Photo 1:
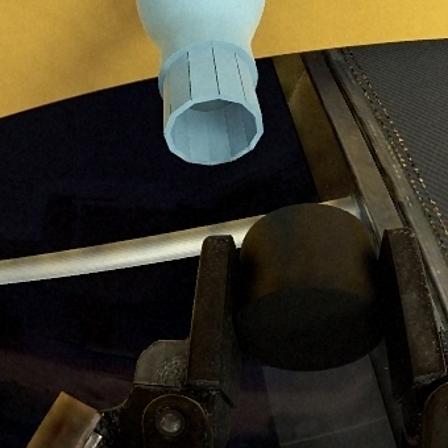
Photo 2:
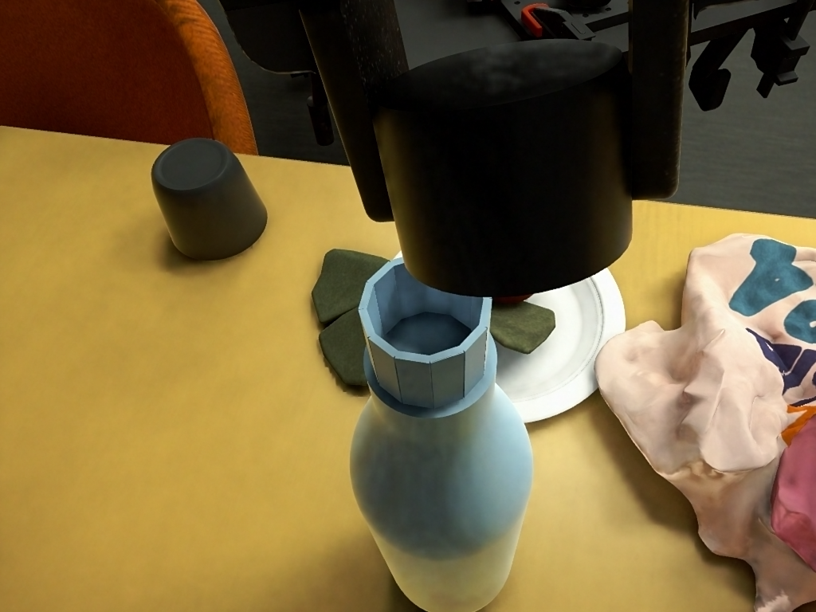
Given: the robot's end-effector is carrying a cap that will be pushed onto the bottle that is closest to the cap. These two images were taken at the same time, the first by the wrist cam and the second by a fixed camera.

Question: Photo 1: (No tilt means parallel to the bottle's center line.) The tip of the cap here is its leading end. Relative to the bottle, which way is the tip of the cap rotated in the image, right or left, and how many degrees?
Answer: Right, 11 degrees
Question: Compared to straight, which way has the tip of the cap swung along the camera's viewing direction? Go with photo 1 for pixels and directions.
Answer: Away from the camera
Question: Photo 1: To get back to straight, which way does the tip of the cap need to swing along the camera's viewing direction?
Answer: Toward the camera
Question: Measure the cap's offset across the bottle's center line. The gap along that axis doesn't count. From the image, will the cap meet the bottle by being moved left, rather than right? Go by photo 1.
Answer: Yes
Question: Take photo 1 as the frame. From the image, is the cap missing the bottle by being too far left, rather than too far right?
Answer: No
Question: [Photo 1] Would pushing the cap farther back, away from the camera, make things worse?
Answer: Yes
